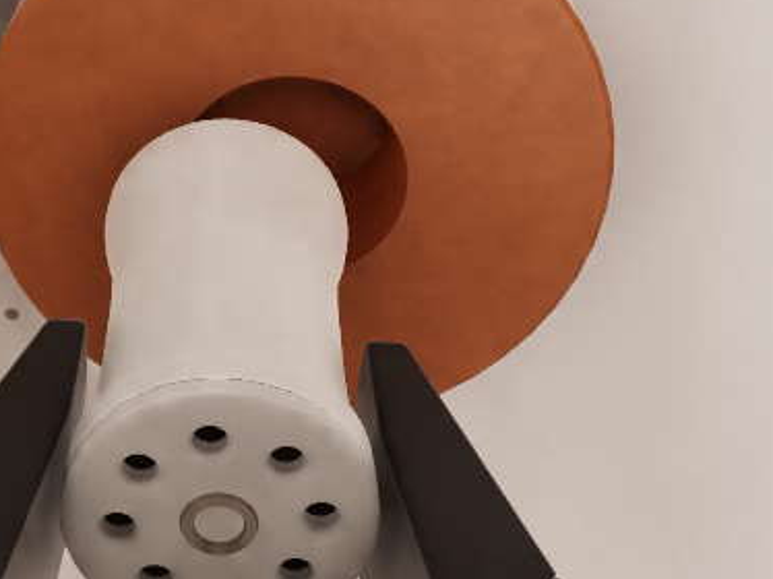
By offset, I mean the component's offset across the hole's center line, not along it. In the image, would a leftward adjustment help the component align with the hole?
No
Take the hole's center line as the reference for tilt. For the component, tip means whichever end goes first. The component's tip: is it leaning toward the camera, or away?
away
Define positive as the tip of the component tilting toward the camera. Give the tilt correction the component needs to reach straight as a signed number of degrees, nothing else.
2
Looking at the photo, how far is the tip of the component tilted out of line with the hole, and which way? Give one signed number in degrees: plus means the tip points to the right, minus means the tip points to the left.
-2°
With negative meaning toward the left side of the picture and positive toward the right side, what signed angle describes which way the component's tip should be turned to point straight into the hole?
+2°
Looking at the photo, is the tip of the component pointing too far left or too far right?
It's pointing too far left.
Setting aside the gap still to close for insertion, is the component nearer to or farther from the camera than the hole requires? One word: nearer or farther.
nearer
